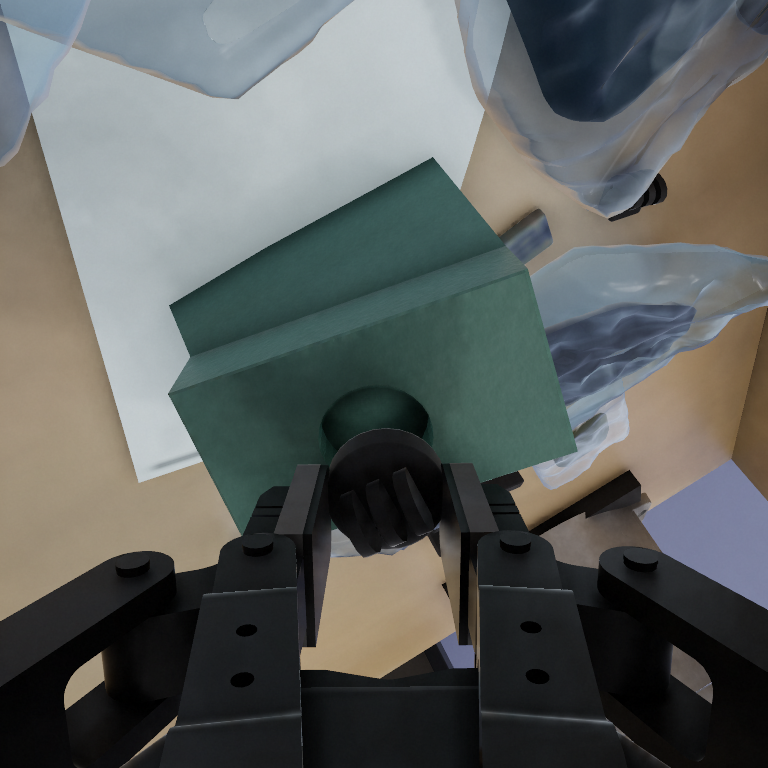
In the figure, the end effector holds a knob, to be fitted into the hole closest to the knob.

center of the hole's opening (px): (376, 438)
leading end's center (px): (386, 479)
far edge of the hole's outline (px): (379, 488)
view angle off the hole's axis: 27.1°
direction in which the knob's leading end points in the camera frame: [-0.01, -0.38, 0.92]
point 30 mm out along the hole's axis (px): (380, 506)
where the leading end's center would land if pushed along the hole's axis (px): (384, 457)
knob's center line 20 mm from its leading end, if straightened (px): (390, 529)
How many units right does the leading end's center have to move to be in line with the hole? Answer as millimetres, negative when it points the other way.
-1.6
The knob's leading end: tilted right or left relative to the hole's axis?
right
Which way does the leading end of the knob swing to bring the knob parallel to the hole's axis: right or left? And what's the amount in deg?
left, 1.7°
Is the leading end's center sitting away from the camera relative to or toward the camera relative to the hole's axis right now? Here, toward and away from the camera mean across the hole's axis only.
away
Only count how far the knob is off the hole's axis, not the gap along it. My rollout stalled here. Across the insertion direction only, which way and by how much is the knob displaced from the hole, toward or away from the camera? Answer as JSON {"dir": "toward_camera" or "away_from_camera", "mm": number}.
{"dir": "away_from_camera", "mm": 5.3}
